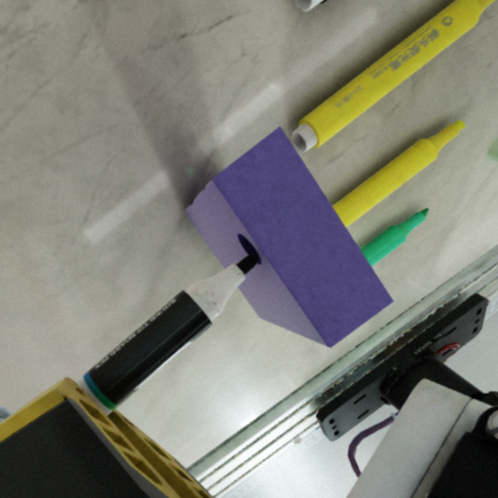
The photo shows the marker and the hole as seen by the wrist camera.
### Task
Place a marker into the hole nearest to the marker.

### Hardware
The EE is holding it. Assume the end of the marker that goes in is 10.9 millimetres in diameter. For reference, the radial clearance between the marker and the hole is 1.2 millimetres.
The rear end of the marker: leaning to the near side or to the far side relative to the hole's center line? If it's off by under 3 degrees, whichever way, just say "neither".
neither
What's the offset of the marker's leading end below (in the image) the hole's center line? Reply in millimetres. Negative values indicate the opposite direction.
+3.3
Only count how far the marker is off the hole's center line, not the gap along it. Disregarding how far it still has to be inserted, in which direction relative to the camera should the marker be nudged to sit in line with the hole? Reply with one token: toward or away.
away
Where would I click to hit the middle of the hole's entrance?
(249, 249)
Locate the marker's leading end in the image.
(256, 255)
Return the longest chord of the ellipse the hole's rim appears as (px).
38
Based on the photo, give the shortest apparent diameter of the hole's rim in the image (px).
9
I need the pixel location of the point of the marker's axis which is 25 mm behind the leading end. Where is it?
(199, 305)
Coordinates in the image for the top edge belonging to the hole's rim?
(238, 233)
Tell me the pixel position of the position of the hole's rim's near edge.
(253, 246)
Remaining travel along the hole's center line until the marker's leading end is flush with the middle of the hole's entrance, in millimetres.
1.0 mm
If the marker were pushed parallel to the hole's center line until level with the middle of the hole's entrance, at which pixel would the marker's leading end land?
(259, 253)
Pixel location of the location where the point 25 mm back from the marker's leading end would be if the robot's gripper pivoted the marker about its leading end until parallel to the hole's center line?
(196, 301)
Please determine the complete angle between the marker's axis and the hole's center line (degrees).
3.8
